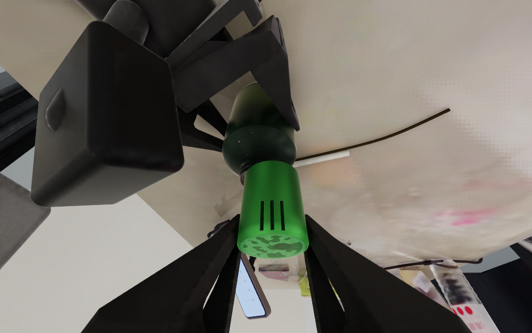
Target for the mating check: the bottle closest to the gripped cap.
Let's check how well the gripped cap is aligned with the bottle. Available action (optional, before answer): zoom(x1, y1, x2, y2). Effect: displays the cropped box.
zoom(200, 130, 340, 270)
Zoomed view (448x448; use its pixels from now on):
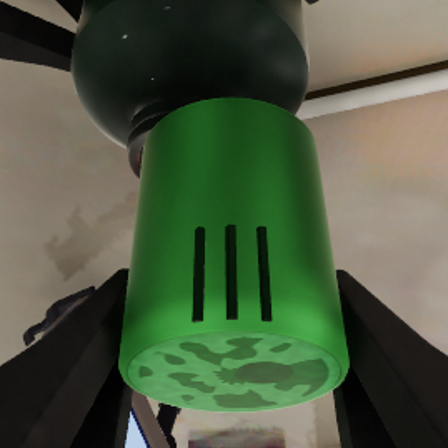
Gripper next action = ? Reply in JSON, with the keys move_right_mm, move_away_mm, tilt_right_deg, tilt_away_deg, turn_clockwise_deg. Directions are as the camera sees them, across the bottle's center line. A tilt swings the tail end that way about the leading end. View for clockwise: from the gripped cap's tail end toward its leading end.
{"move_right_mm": -9.9, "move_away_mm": 7.6, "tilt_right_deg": -1, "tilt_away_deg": 1, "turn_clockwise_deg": 0}
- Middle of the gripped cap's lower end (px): (229, 157)
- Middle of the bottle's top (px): (183, 165)
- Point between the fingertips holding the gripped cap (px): (231, 295)
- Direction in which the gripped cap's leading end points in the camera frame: [0.01, -0.72, 0.69]
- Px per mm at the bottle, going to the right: 4.5
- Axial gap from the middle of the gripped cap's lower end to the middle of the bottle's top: 3.5 mm
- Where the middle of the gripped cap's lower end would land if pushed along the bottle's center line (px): (229, 145)
